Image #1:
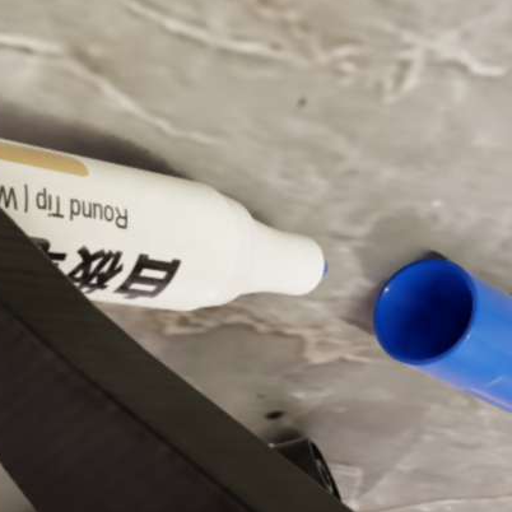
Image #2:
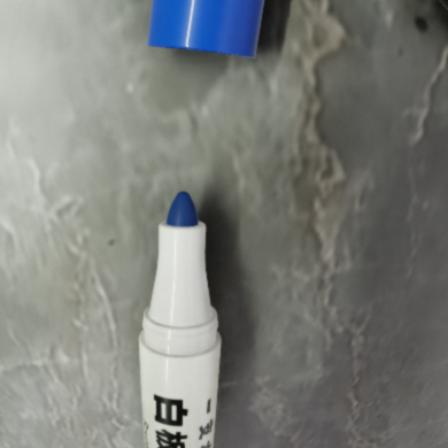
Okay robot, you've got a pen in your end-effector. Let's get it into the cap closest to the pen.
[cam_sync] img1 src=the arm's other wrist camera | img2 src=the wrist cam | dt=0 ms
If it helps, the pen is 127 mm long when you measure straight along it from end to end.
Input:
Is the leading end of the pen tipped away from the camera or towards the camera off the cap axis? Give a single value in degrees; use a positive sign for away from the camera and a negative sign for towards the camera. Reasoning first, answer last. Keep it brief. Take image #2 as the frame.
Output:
If it were straight, the pen would be seen about 110° from end-on
It's seen about 98° from end-on
Its rear end leans 110 - 98 = 12° towards the camera, so its leading end points away from the camera
=> 12
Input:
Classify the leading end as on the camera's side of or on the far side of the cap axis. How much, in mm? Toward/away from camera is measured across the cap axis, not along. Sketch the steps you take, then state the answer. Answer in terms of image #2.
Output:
Image #2: leading end at (183, 191), cap at (201, 50)
Image #1: leading end at (325, 269), cap at (422, 310)
Let g be the gap along the axis, d the offset away from image #2's camera, and s the offset to the right in image #2
s ≈ -0.1 mm
In image #2 it looks 20.2 mm out along the axis: 1.0 g + 0.01 d = 20.2
In image #1 it looks 11.0 mm out along the axis: 0.61 g + 0.67 d + 0.43 s = 11.0
Solving: g = 20.2 mm, d = -1.9 mm
=> Camera's side, 1.9 mm
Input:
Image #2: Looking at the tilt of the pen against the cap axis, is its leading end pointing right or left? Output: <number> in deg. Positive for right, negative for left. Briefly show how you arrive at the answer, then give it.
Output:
Leading end at (183, 191)
30 mm back along its center line: (179, 368)
If it were straight, that would be at (168, 344)
The difference has a component of 13.0 px right
At about 5.54 px/mm, that's 13.0 / 5.54 = 2.3 mm
Its rear end leans asin(2.3 / 30) = 4° that way, so its leading end points left
=> -4
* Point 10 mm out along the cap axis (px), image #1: (373, 285)
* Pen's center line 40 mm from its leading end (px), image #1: (72, 226)
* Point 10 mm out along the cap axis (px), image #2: (192, 119)
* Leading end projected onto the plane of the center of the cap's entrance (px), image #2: (200, 50)
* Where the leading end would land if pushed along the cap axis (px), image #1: (429, 323)
